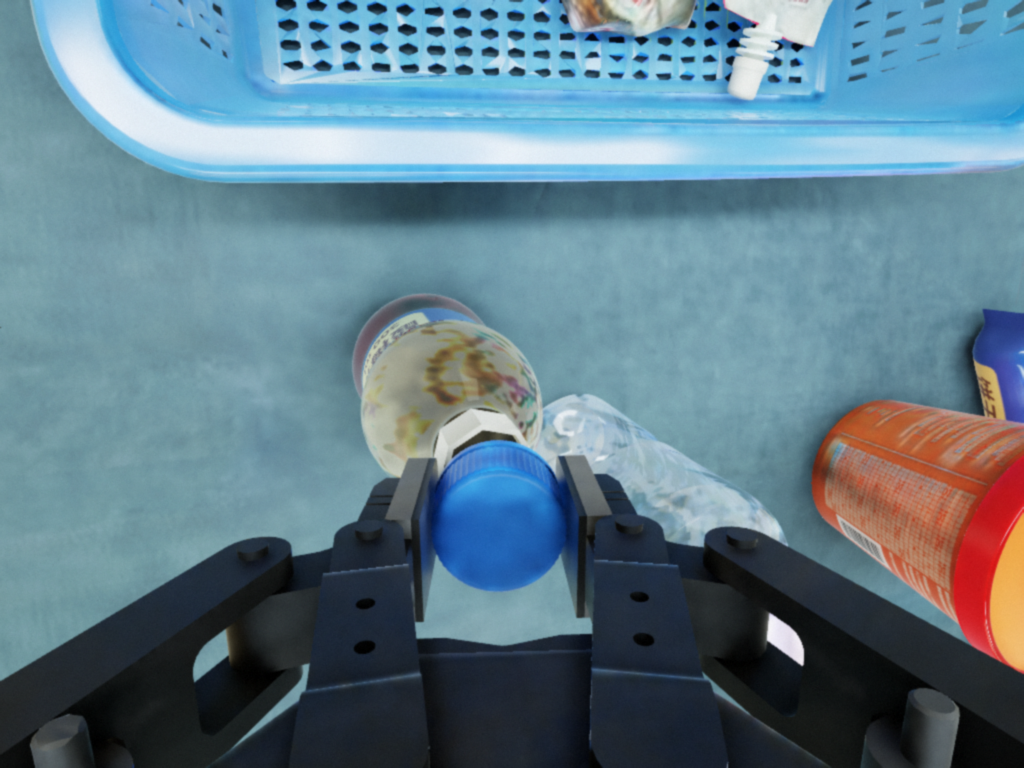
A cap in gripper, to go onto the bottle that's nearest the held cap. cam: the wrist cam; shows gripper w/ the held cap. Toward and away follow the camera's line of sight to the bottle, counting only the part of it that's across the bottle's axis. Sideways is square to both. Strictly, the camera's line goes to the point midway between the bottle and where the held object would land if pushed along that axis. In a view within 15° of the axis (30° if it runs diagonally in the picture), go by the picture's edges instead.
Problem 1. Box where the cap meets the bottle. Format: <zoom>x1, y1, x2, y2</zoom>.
<zoom>330, 380, 550, 600</zoom>
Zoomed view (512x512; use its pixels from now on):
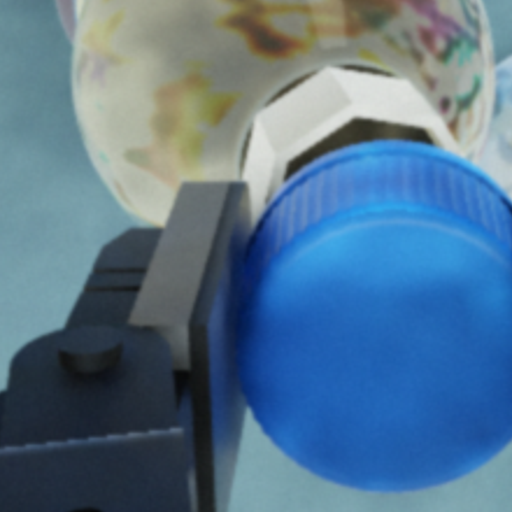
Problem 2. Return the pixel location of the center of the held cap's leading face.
(389, 278)
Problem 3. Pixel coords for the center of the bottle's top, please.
(371, 213)
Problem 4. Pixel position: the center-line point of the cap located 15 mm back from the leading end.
(393, 343)
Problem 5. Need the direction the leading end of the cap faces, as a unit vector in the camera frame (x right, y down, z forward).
[-0.05, -0.23, 0.97]
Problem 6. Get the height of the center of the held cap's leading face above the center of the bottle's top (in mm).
5.6 mm
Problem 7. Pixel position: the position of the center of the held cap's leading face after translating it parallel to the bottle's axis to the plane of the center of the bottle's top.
(377, 257)
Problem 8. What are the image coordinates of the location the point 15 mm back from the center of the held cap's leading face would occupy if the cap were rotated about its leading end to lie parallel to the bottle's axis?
(425, 341)
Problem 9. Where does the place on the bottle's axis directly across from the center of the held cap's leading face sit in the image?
(383, 233)
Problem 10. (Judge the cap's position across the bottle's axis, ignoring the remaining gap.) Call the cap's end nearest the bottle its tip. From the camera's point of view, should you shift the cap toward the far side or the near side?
The near side
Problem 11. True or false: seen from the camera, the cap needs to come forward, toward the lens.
True
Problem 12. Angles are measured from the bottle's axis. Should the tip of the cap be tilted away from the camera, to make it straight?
No
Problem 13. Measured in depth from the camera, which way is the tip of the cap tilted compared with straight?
Away from the camera
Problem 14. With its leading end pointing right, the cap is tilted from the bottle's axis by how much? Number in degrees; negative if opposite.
10
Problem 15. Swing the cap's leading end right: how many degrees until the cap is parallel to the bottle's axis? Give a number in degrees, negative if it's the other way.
-10
